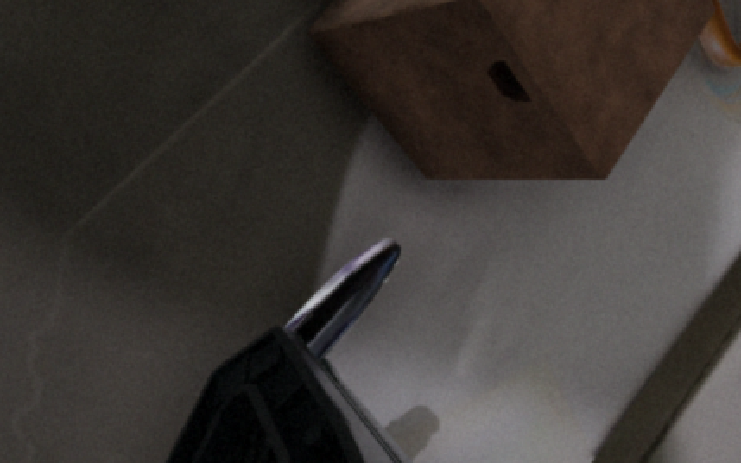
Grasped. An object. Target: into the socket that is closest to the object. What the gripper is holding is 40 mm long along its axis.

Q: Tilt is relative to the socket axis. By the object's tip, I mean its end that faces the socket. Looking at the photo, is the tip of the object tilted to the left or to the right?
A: To the right.
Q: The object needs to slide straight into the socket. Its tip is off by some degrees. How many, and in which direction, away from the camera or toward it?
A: 12.0 degrees, toward the camera.
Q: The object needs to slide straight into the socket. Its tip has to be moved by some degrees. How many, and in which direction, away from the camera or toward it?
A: 12.0 degrees, away from the camera.
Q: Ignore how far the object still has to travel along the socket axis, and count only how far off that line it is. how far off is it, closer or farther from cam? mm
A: closer, 2 mm
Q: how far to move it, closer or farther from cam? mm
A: farther, 2 mm
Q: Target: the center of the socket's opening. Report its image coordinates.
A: x=506, y=82
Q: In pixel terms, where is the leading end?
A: x=392, y=241
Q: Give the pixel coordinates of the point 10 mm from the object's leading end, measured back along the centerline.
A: x=346, y=291
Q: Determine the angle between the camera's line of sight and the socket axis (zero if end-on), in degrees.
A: 57.5
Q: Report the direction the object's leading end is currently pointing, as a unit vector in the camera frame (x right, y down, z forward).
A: [0.67, -0.74, 0.06]
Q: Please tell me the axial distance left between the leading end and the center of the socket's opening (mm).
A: 34
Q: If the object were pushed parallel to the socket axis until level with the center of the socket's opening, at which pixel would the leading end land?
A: x=509, y=76
